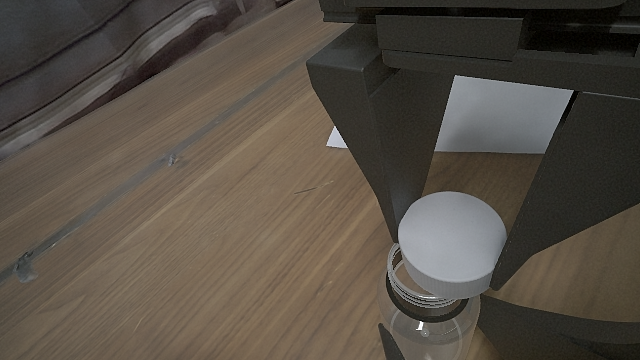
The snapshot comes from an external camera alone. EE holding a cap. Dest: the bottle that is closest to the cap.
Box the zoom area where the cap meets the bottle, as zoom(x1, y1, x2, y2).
zoom(340, 110, 590, 360)
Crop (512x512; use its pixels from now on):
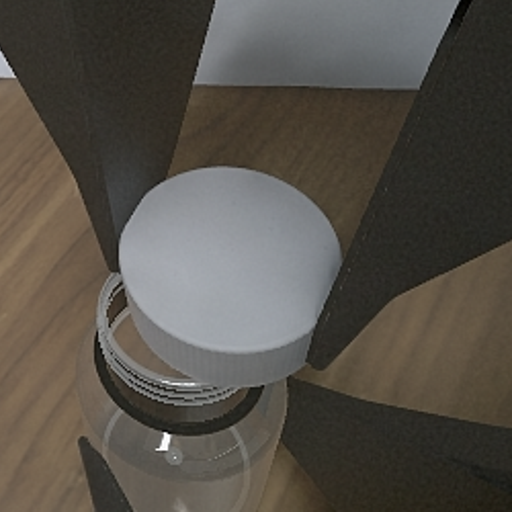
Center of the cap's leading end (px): x=226, y=298
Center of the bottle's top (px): x=178, y=310
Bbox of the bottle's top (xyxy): [97, 245, 265, 388]
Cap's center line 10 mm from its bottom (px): x=227, y=275
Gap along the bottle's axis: 5 mm
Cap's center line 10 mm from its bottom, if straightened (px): x=230, y=268
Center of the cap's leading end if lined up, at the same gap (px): x=178, y=297
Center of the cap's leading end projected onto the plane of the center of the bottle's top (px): x=225, y=312

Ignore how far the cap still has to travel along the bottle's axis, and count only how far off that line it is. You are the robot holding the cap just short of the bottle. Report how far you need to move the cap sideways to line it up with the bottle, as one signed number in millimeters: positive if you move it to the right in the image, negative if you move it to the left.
-9 mm

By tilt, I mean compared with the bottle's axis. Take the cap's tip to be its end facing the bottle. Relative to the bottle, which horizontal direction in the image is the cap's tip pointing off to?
Right

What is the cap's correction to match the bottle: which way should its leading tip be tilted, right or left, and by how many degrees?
Left, 2.7 degrees

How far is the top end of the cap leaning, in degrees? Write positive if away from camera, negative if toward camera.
-8.2°

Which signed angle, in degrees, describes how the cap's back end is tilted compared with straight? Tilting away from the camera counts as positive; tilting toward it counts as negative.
-8.2°
